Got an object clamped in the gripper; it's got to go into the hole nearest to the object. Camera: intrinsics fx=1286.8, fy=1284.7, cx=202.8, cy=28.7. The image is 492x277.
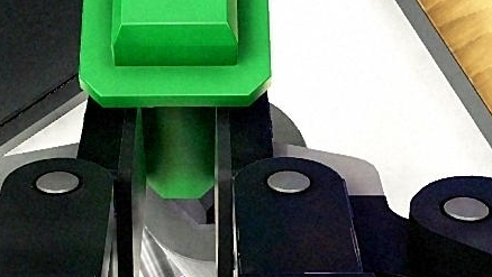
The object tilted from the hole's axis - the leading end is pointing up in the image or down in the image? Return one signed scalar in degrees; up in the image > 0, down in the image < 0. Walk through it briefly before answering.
Leading end at (181, 159)
30 mm back along its center line: (177, 53)
If it were straight, that would be at (130, 80)
The difference has a component of 25.8 px up in the image
At about 7.0 px/mm, that's 25.8 / 7.0 = 3.7 mm
Its tail end leans asin(3.7 / 30) = 7° that way, so its leading end points down in the image
Final answer: -7
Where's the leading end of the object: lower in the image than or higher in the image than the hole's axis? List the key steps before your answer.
Leading end at (181, 159), hole at (219, 174)
Gap along the axis ≈ 13.3 mm
Pushed straight in, it lands at (200, 188)
Its miss has a component of 12.7 px down in the image
Scale that way ≈ 5.96 px/mm
Offset = 12.7 / 5.96 = 2.1 mm
Final answer: Lower
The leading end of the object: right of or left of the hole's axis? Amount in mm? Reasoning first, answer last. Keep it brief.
Leading end at (181, 159), hole at (219, 174)
Gap along the axis ≈ 13.3 mm
Pushed straight in, it lands at (200, 188)
Its miss has a component of 19.2 px left
Scale that way ≈ 6.17 px/mm
Offset = 19.2 / 6.17 = 3.1 mm
Final answer: 3.1 mm left
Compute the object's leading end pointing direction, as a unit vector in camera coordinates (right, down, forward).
[0.01, 0.55, 0.84]
